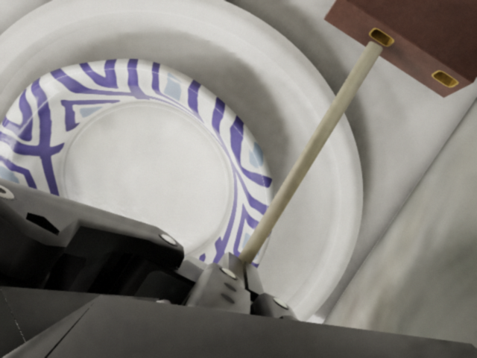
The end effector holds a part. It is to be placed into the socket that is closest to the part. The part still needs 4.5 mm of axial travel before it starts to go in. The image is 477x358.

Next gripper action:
Twist the part 8 degrees clockwise, as seen from its back end. Then push it straight in.
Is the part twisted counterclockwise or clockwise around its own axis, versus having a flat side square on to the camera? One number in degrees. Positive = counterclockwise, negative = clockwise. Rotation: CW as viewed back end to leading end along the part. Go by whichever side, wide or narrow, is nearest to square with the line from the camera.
0
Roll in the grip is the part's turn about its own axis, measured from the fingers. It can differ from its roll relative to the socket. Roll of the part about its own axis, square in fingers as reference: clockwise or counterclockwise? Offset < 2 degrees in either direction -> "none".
counterclockwise
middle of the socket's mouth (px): (381, 37)
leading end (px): (375, 46)
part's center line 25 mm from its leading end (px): (344, 97)
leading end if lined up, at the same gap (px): (375, 46)
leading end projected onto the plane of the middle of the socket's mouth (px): (381, 37)
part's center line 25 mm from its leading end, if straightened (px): (344, 97)
